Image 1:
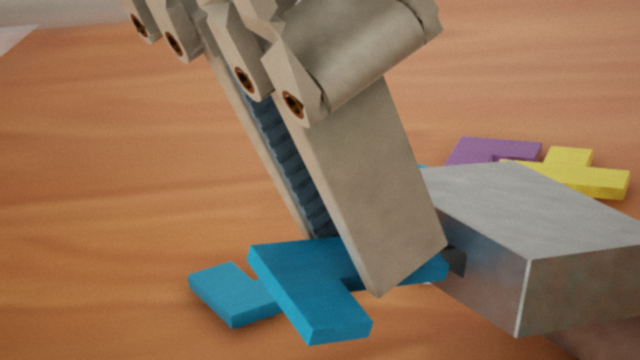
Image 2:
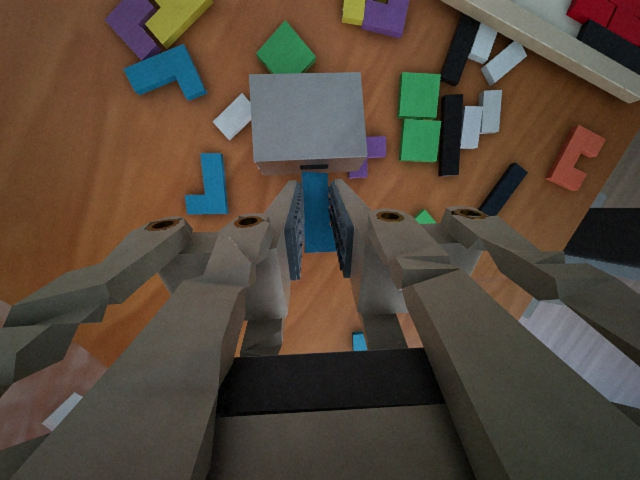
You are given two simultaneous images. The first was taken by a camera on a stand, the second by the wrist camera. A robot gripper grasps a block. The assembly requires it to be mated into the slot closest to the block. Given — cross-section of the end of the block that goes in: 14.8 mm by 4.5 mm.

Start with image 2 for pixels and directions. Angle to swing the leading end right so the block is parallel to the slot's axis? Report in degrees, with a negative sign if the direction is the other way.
-1.6
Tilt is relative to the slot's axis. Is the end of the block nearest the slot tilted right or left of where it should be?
right
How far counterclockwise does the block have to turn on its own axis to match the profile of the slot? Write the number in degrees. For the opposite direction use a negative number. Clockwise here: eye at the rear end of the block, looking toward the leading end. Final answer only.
13.9
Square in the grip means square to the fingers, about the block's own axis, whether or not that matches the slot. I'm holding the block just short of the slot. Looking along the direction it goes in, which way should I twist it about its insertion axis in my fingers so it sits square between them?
Counterclockwise
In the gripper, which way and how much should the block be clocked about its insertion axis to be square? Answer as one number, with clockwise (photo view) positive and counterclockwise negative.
-15.5°
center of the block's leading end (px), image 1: (430, 254)
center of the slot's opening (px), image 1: (443, 253)
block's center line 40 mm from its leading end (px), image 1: (282, 270)
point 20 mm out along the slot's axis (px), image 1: (374, 262)
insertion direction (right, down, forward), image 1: [0.84, -0.07, 0.54]
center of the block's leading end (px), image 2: (314, 173)
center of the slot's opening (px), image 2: (314, 167)
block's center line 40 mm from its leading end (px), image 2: (317, 243)
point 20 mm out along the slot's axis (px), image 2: (316, 201)
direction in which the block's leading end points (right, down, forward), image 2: [-0.04, -1.00, 0.05]
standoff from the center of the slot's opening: 3.9 mm
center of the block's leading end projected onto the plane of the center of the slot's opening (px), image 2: (313, 166)
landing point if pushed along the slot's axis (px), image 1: (443, 252)
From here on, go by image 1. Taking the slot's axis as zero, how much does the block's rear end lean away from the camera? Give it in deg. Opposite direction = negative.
1.4
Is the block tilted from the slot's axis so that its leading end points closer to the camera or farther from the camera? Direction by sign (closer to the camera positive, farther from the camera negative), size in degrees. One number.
1.4
